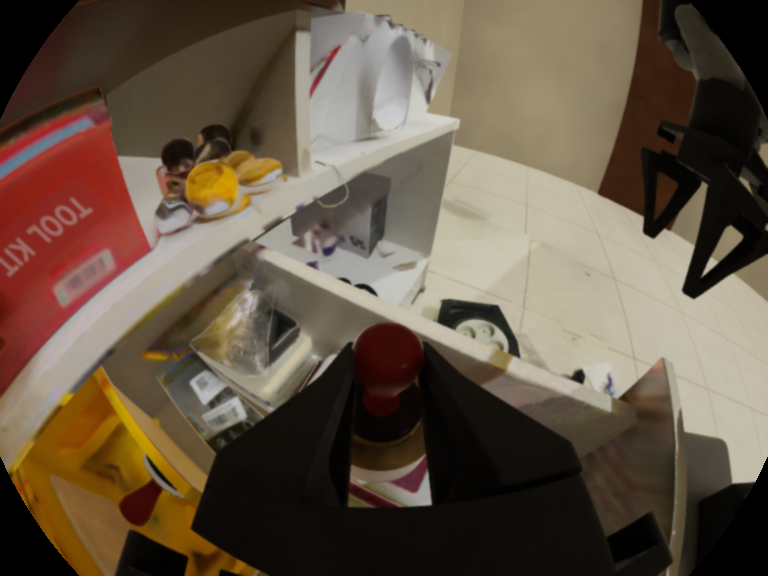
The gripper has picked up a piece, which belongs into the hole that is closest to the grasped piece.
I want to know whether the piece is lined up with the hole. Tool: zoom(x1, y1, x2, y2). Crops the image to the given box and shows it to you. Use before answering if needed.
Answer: zoom(220, 290, 460, 530)
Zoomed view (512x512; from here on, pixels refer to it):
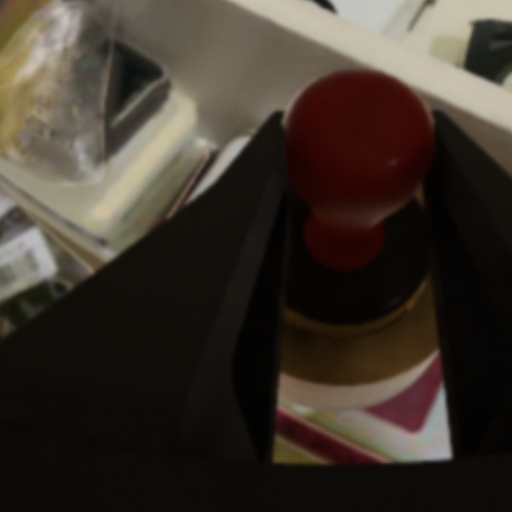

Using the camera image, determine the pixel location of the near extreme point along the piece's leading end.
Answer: (328, 336)

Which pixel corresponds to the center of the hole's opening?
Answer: (341, 256)

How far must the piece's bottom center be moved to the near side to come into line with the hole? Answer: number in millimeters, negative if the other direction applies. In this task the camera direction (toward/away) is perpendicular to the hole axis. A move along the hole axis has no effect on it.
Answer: -2.6

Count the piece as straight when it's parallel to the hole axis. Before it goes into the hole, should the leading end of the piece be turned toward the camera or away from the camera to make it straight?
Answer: toward

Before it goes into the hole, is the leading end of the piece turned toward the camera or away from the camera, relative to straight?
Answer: away

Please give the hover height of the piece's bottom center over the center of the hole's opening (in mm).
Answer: 5.2 mm

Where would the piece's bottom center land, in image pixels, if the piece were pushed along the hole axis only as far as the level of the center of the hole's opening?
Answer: (339, 264)

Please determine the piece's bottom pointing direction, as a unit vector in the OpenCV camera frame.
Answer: [-0.06, 0.70, 0.72]

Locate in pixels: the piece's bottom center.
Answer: (340, 257)
